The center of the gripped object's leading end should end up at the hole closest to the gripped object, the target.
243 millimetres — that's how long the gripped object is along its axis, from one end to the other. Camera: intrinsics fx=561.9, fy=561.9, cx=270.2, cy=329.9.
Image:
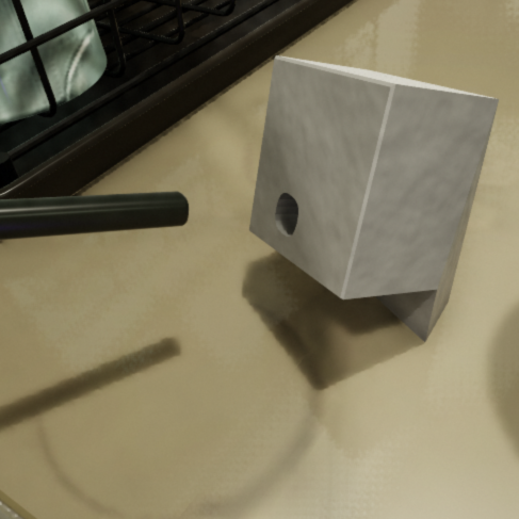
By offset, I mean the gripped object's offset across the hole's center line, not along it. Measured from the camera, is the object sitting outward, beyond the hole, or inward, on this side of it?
Outward
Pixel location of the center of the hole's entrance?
(286, 214)
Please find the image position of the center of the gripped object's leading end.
(184, 208)
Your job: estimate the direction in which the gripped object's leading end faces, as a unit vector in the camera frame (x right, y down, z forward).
[0.85, -0.17, 0.50]
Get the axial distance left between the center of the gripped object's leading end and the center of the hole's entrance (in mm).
26 mm
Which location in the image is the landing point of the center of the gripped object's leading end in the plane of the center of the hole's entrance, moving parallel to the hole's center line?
(278, 207)
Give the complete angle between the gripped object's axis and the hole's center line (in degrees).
3 deg
